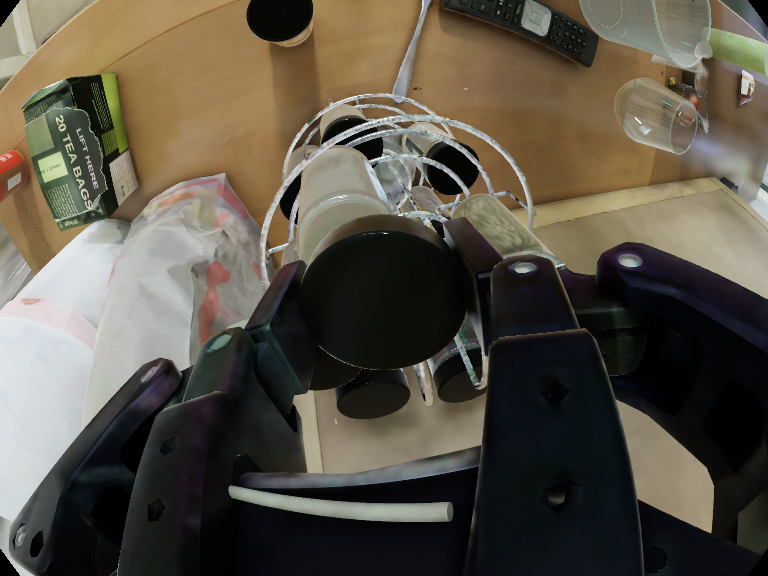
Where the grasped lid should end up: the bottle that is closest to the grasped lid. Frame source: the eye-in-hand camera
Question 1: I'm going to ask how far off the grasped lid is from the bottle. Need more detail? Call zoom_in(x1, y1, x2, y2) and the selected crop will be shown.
zoom_in(200, 60, 520, 380)
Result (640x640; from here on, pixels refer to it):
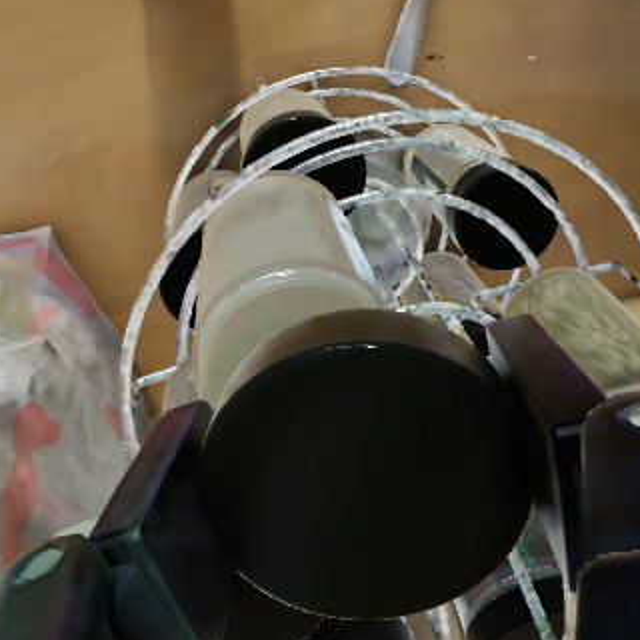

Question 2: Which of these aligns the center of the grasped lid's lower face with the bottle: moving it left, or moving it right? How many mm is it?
7.4 mm left

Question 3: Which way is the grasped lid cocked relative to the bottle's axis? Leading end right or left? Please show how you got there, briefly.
Leading end at [366, 454]
10 mm back along its center line: [366, 495]
If it were straight, that would be at [380, 502]
The difference has a component of 11.9 px left
At about 7.47 px/mm, that's 11.9 / 7.47 = 1.6 mm
Its rear end leans asin(1.6 / 10) = 9° that way, so its leading end points right
Final answer: Right

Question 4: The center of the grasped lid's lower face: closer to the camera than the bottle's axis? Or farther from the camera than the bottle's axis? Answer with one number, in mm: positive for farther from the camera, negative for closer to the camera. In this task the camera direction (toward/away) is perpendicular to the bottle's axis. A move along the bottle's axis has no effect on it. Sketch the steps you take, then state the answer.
Leading end at [366, 454], bottle at [299, 369]
Gap along the axis ≈ 38.0 mm
Pushed straight on, it lands at [328, 329]
Its miss has a component of 31.8 px closer to the camera
Scale that way ≈ 4.33 px/mm
Offset = 31.8 / 4.33 = 7.3 mm
Final answer: -7.3

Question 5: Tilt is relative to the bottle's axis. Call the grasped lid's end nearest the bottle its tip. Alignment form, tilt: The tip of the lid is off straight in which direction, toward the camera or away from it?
The tip is off straight by 10° away from the camera.

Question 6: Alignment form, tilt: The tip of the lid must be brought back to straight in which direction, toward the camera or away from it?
The tip must be brought back 10° toward the camera.
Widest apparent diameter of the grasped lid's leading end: 306 px
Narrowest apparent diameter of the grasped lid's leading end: 261 px
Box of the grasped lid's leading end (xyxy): [213, 307, 518, 569]
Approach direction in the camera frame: [-0.19, -0.64, 0.74]
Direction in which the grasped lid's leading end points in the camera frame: [-0.01, -0.54, 0.84]
